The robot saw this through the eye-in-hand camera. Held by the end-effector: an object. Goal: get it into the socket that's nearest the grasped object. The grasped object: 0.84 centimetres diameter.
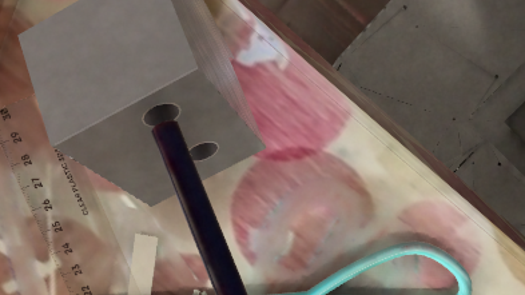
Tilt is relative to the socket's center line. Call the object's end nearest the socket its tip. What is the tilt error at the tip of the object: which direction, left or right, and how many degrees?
Left, 2°
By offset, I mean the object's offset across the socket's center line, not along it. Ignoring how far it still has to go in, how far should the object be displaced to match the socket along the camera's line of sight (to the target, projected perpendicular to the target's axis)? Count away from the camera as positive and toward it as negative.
+3 mm
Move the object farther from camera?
Yes
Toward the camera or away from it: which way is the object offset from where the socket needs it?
Toward
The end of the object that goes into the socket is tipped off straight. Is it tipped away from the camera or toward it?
toward
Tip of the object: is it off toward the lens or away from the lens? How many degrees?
Toward the lens, 9°
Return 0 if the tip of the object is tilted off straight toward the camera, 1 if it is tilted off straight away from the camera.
0
